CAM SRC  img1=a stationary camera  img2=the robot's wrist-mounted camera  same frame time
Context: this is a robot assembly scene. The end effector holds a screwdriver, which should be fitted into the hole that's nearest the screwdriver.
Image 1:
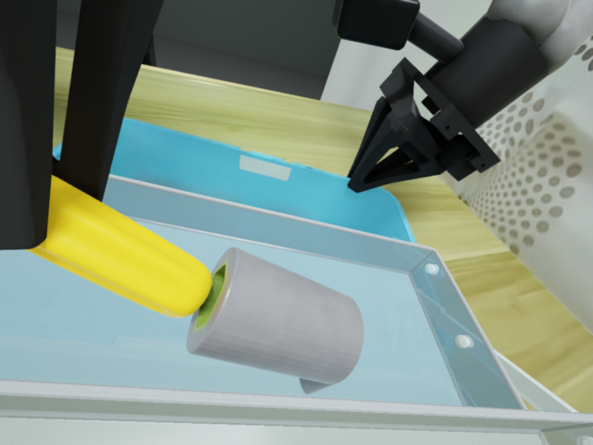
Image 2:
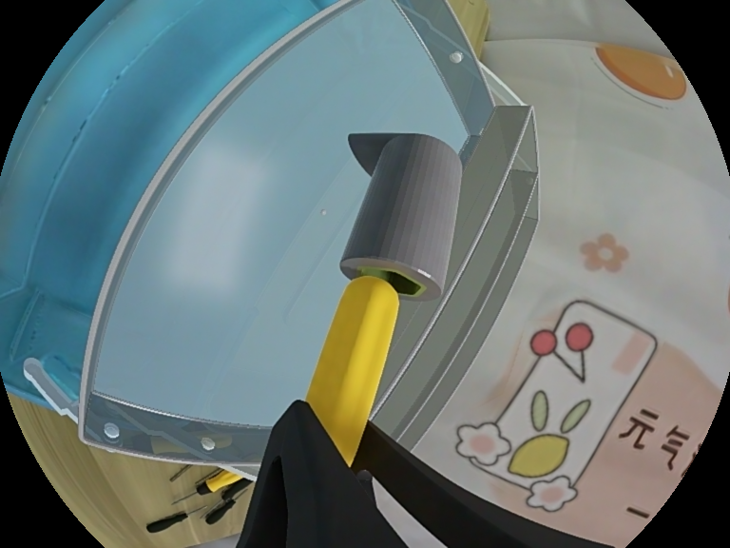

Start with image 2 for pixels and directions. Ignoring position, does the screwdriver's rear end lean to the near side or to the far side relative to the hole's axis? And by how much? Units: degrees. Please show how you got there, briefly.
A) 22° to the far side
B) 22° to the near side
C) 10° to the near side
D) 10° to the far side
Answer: If it were straight, the screwdriver would be seen about 73° from end-on
It's seen about 63° from end-on
Its rear end leans 73 - 63 = 10° to the near side, so its leading end points to the far side
So: C
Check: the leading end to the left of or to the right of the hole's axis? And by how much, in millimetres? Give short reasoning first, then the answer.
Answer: Leading end at x=375, y=283, hole at x=389, y=282
Gap along the axis ≈ 0.8 mm
Pushed straight in, it lands at x=376, y=281
Its miss has a component of 13.2 px left
Scale that way ≈ 3.28 px/mm
Offset = 13.2 / 3.28 = 4.0 mm
So: 4.0 mm left
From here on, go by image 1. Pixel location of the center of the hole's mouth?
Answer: x=211, y=294
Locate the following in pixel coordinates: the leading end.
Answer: x=203, y=298
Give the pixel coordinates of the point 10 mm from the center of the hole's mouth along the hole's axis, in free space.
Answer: x=178, y=284
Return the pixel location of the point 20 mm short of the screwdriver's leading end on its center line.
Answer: x=143, y=265
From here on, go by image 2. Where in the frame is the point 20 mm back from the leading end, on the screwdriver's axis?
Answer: x=356, y=344
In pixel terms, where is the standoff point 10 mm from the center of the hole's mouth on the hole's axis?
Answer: x=380, y=314
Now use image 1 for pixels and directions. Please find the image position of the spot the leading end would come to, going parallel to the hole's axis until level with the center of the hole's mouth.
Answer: x=206, y=299
